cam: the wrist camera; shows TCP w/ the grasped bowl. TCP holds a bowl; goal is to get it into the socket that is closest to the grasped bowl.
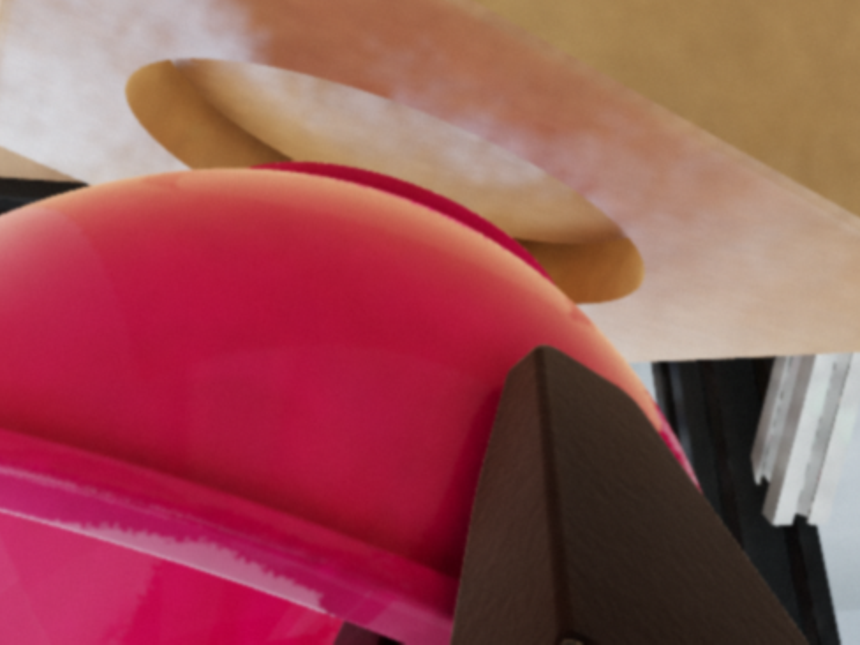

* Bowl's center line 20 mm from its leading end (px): x=325, y=423
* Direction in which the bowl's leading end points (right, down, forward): [0.24, -0.75, 0.62]
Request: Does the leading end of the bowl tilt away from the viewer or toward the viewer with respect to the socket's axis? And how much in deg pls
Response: 16° away
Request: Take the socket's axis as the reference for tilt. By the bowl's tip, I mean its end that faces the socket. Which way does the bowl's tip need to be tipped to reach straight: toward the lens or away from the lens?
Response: Toward the lens, by 16°.
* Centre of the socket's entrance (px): x=385, y=200
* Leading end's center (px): x=380, y=284
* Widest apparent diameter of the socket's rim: 552 px
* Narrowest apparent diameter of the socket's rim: 156 px
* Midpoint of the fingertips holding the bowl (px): x=551, y=415
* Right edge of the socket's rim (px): x=631, y=293
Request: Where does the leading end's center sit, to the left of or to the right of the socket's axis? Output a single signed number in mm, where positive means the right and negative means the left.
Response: 3
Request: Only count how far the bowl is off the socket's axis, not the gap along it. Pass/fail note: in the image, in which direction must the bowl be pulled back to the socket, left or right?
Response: Left
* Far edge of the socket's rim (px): x=365, y=257
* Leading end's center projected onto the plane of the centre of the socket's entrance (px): x=409, y=209
